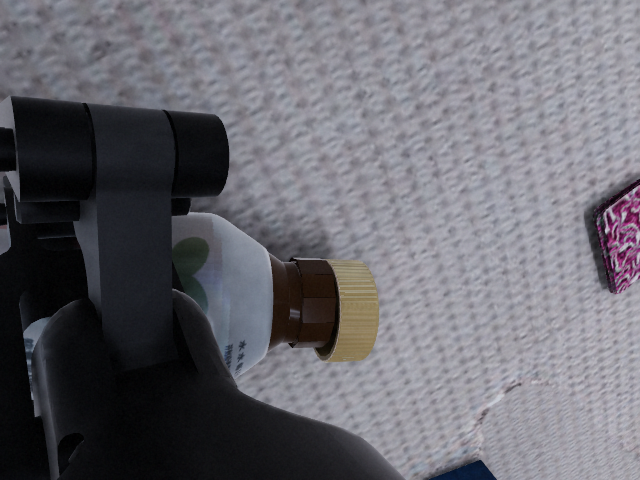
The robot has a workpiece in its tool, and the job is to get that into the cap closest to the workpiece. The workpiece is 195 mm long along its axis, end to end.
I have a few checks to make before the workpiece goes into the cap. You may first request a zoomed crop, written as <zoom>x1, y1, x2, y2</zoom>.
<zoom>150, 230, 350, 430</zoom>
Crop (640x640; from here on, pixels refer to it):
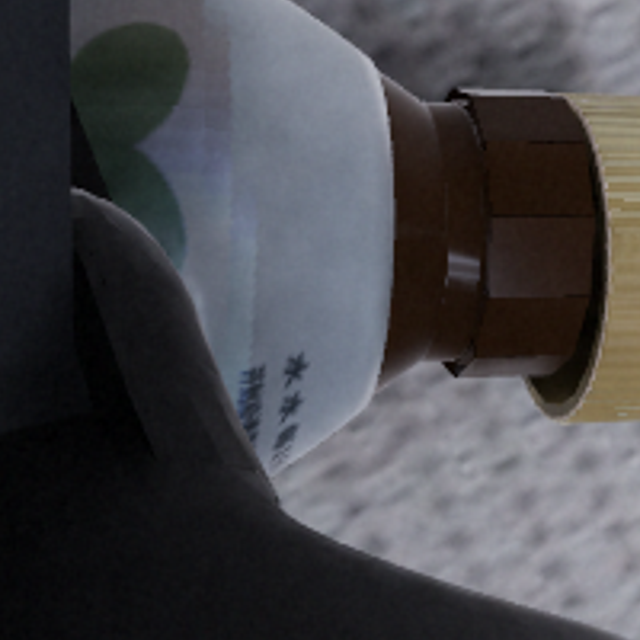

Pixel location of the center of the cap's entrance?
(550, 255)

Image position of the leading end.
(547, 230)

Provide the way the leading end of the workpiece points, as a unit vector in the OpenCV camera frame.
[0.95, 0.04, 0.30]

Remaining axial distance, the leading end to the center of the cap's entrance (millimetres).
1 mm

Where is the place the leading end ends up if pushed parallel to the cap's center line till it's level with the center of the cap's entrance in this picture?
(556, 230)

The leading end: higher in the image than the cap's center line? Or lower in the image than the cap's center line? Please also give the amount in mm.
Higher, 3 mm

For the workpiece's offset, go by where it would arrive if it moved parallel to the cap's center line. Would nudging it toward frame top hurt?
Yes

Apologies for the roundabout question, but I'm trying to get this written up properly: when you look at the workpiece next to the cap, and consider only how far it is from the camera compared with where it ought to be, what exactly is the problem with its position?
It's too close to the camera

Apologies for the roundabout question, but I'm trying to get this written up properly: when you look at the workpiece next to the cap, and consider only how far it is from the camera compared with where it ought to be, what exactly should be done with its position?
Move it farther from the camera
